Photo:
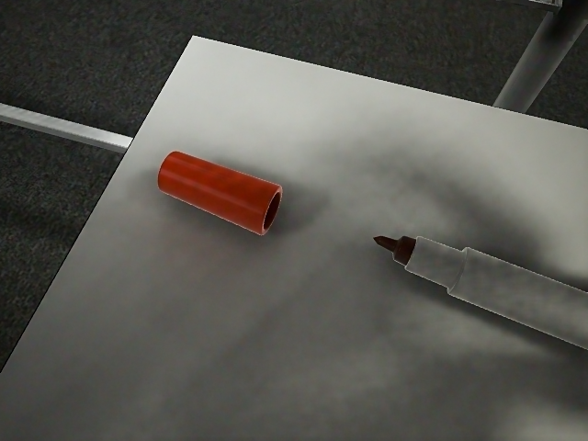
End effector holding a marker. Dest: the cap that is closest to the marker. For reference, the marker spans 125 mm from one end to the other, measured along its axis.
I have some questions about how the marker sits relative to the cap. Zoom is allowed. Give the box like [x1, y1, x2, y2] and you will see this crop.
[200, 80, 510, 390]
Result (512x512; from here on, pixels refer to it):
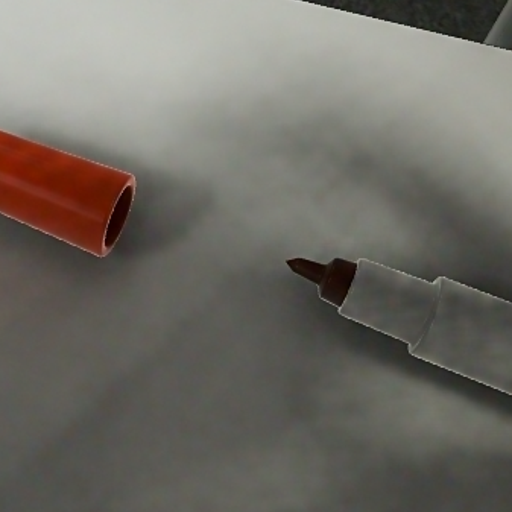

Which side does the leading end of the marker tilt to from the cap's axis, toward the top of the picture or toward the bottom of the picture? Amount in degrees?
up, 0.4 degrees

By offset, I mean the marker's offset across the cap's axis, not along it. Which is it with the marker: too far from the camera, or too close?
Too far from the camera, 2.9 mm.

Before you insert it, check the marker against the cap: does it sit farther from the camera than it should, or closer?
Farther

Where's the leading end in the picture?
(285, 260)

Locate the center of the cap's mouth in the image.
(119, 216)

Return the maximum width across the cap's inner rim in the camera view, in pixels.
64 px

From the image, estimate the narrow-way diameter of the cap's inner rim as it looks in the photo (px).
13 px

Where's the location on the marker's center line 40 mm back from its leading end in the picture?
(501, 345)

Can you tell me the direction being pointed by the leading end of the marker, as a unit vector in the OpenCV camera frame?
[-0.92, -0.36, 0.16]

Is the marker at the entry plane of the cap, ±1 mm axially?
no

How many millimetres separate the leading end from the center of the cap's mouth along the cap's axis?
31.4 mm

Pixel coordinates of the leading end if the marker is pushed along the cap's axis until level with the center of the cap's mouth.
(128, 200)

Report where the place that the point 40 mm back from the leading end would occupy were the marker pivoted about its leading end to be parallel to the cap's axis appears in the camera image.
(502, 343)
